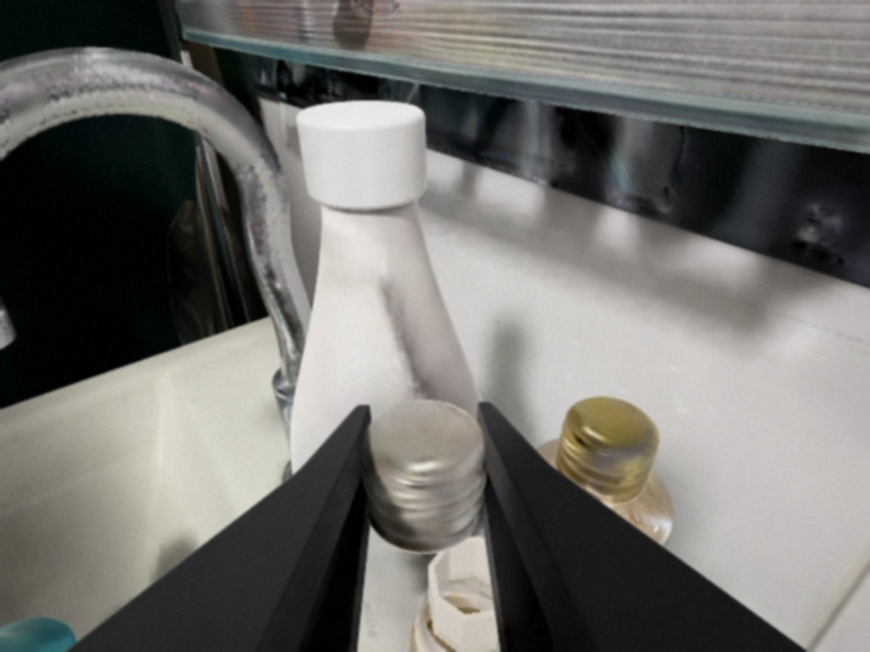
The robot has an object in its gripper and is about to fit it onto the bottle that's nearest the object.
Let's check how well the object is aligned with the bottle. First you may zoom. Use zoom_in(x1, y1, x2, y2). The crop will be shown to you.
zoom_in(290, 362, 580, 652)
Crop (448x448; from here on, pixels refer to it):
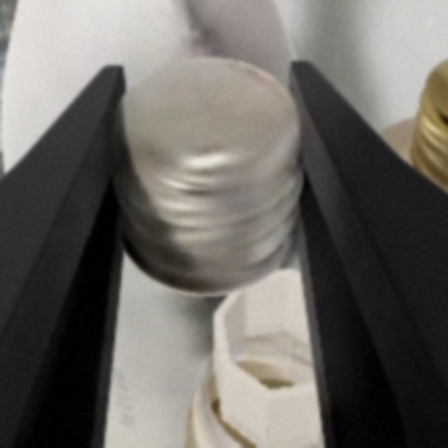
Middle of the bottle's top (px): (280, 329)
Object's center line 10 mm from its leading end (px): (208, 164)
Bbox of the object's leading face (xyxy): [117, 144, 298, 296]
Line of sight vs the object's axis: 39 degrees
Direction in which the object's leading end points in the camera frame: [-0.02, 0.85, 0.53]
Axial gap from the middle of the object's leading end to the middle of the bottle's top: 18.7 mm
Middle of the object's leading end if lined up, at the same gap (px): (285, 252)
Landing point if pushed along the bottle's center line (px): (209, 289)
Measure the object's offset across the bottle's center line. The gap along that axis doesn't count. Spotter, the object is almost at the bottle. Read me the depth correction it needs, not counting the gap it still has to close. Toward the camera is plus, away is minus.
+6.0 mm
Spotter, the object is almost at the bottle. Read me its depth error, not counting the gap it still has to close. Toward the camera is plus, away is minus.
-6.0 mm
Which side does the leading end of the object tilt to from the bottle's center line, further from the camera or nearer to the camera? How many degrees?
1 degree nearer
